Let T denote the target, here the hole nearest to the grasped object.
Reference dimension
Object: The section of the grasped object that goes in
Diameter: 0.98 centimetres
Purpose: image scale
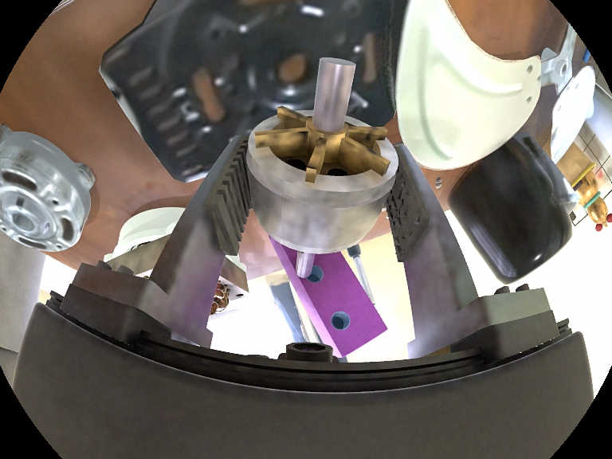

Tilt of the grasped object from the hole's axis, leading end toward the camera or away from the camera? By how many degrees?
toward, 6°
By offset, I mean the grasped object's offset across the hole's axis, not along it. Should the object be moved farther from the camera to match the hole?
Yes
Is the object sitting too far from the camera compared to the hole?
No
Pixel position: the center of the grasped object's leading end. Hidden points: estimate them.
(303, 270)
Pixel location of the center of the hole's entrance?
(314, 273)
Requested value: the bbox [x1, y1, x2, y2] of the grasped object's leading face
[295, 264, 311, 277]
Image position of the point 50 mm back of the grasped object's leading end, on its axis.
(311, 221)
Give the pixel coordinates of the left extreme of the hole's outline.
(305, 272)
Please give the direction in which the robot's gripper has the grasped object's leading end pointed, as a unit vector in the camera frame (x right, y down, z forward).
[-0.09, 0.60, 0.79]
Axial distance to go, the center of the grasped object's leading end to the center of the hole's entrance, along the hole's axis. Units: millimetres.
9 mm
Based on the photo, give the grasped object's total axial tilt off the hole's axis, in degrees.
6°
